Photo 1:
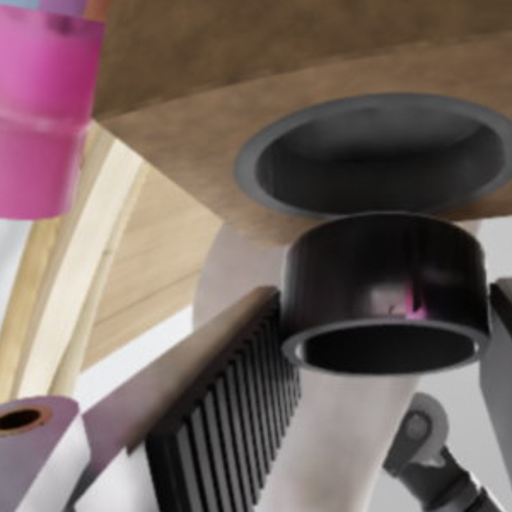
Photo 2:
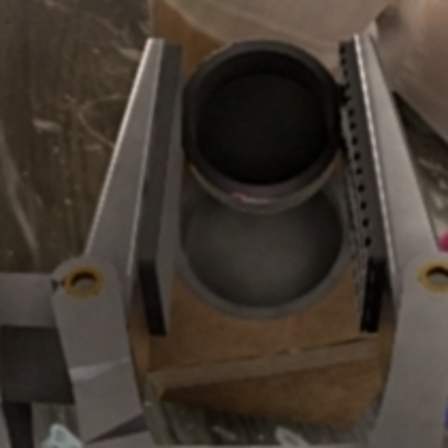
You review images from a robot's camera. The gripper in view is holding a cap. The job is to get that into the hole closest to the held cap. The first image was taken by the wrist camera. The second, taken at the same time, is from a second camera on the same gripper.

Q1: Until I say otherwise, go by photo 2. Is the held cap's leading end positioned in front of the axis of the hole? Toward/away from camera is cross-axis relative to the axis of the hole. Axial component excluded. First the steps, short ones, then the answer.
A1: Photo 2: leading end at [262, 139], hole at [261, 227]
Photo 1: leading end at [384, 257], hole at [381, 170]
Let g be the gap along the axis, d the offset away from photo 2's camera, and s the offset to the right in photo 2
s ≈ 4.1 mm
In photo 2 it looks 19.7 mm out along the axis: 0.32 g + 0.95 d - 0.03 s = 19.7
In photo 1 it looks 15.1 mm out along the axis: 0.91 g + 0.41 d + 0.07 s = 15.1
Solving: g = 8.1 mm, d = 18.1 mm
Final answer: No

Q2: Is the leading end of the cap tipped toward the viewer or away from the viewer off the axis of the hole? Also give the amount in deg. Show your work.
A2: If it were straight, the cap would be seen about 24° from end-on
It's seen about 16° from end-on
Its back end leans 24 - 16 = 8° toward the viewer, so its leading end points away from the viewer
Final answer: 8° away

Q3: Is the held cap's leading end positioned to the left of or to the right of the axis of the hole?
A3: Right

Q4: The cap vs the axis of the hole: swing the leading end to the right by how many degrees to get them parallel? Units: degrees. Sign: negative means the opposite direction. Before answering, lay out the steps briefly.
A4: Leading end at [262, 139]
10 mm back along its center line: [261, 126]
If it were straight, that would be at [259, 120]
The difference has a component of 1.4 px to the right
At about 4.58 px/mm, that's 1.4 / 4.58 = 0.3 mm
Its back end leans asin(0.3 / 10) = 2° that way, so its leading end points to the left
Final answer: 2

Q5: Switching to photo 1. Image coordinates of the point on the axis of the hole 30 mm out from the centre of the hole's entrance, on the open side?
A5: [398, 370]

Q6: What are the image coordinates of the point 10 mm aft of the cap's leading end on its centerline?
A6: [385, 311]

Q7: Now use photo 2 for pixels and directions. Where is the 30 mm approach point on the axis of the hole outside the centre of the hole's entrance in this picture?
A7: [250, 180]

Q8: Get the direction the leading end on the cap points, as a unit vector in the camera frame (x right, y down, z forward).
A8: [0.04, 0.42, 0.91]

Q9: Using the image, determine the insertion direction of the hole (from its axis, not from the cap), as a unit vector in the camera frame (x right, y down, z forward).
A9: [0.09, 0.54, 0.84]

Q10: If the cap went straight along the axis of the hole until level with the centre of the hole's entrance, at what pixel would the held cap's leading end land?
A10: [264, 152]

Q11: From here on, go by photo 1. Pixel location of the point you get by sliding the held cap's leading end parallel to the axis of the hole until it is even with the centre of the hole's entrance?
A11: [380, 214]

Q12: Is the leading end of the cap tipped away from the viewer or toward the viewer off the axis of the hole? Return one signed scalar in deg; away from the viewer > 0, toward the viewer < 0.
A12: 8

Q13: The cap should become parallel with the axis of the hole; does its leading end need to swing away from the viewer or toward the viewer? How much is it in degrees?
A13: 8° toward
